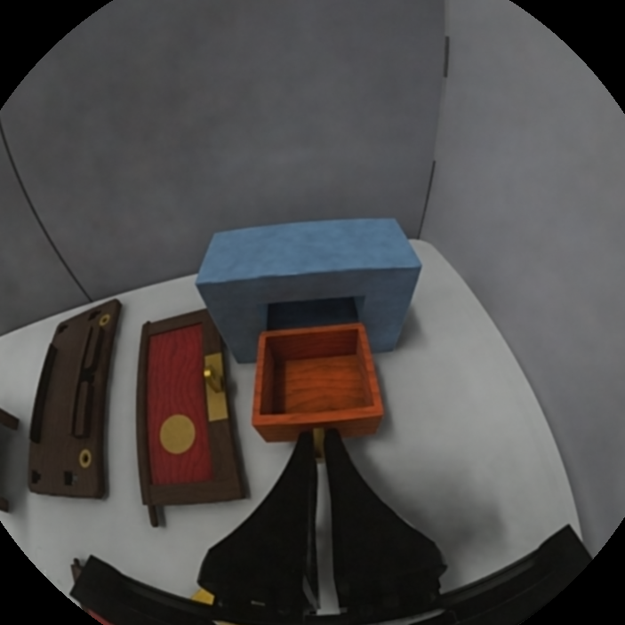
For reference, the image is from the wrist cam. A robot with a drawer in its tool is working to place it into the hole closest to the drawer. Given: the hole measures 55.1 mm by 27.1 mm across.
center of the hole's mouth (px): (312, 316)
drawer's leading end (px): (313, 341)
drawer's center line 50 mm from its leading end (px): (319, 429)
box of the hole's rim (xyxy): [255, 295, 365, 335]
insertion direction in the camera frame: [-0.06, -0.77, 0.64]
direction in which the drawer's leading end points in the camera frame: [-0.05, -0.71, 0.70]
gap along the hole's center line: 8.6 mm
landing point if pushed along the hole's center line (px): (312, 329)
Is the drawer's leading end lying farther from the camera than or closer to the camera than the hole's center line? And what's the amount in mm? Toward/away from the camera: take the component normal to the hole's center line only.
farther, 10.9 mm
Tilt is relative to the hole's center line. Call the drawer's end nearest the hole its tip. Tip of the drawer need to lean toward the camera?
Yes
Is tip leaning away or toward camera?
away
